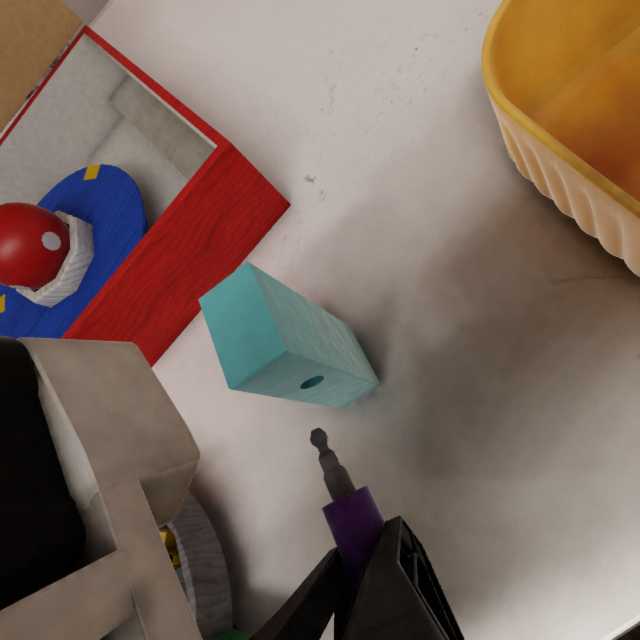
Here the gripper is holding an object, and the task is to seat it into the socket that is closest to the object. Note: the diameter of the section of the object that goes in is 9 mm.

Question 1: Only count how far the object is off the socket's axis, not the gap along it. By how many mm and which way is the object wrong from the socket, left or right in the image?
6.2 mm left
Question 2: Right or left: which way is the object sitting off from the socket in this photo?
left
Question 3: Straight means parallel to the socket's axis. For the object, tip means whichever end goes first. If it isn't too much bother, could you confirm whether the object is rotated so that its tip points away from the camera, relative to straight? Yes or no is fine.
No
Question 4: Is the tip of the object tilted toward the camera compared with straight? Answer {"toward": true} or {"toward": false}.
{"toward": true}
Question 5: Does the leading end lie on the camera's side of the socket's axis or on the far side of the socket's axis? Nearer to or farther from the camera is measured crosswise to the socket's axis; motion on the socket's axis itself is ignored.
Camera's side
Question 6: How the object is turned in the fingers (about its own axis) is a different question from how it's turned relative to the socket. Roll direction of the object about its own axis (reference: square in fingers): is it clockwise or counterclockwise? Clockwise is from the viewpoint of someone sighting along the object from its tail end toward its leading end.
Clockwise
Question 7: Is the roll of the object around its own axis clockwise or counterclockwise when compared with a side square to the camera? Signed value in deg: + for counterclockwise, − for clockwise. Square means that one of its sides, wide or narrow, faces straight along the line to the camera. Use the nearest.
3
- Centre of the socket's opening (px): [312, 382]
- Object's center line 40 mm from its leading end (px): [364, 540]
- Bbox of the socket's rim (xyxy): [300, 375, 323, 389]
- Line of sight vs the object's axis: 80 degrees
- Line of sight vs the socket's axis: 71 degrees
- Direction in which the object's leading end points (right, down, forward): [-0.41, -0.82, 0.39]
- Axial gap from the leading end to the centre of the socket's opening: 20.2 mm
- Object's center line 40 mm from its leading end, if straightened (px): [363, 541]
